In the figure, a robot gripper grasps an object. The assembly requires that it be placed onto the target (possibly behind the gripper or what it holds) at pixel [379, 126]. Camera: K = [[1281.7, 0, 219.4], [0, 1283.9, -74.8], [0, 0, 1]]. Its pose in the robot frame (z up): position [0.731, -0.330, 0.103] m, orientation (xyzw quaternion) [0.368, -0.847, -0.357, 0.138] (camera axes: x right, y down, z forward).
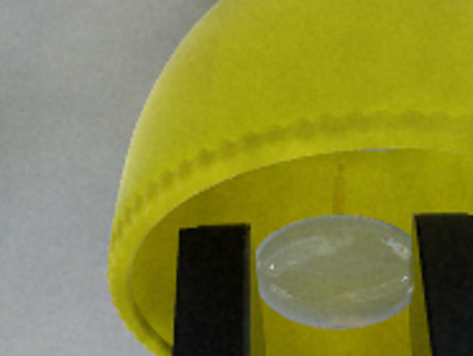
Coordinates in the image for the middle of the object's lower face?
(338, 248)

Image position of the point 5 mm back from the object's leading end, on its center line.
(340, 292)

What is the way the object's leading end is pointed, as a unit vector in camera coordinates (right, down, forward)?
[0.02, -0.78, 0.63]

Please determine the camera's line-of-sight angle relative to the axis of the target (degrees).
54°

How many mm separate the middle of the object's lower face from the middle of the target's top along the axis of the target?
18.9 mm

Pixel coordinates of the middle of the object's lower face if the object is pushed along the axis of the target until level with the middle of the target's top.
(332, 107)

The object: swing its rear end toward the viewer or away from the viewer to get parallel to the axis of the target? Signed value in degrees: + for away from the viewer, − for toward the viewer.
-6

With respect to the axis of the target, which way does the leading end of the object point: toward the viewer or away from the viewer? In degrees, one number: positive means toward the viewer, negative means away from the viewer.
6

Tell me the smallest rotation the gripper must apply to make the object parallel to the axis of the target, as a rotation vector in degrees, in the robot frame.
[4, 5, 0]

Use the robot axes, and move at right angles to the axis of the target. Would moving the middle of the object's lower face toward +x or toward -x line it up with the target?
-x

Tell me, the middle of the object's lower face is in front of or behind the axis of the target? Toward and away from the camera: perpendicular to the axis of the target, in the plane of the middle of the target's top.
In front

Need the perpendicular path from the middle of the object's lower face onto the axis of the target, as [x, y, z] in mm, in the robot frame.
[-6.6, -1.8, 0.0]

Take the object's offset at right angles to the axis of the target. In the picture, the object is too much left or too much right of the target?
Too much left

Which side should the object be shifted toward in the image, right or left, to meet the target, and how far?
Right, 5.5 mm
